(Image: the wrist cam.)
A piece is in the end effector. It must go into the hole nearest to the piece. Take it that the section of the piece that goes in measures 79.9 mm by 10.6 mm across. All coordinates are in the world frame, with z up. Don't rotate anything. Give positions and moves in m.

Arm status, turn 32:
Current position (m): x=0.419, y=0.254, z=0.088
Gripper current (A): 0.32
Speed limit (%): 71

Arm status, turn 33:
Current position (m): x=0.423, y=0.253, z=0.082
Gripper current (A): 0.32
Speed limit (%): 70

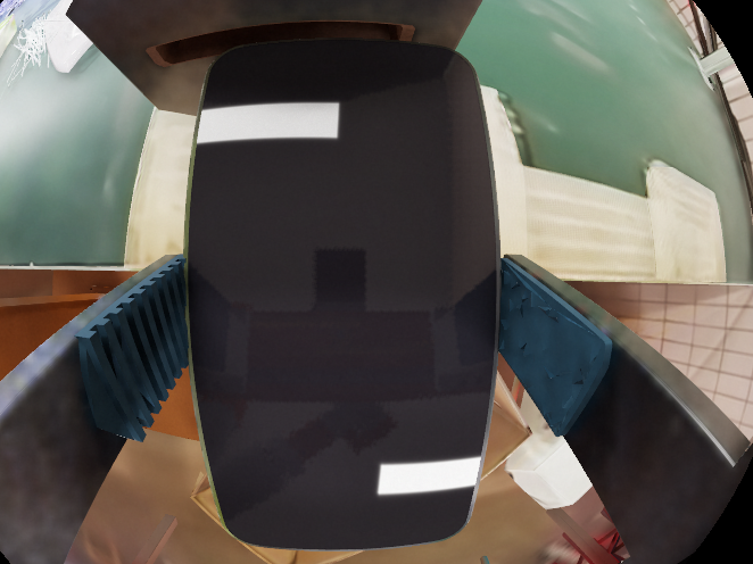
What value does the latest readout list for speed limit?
70%
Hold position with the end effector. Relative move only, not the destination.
x=0.000, y=0.000, z=0.000
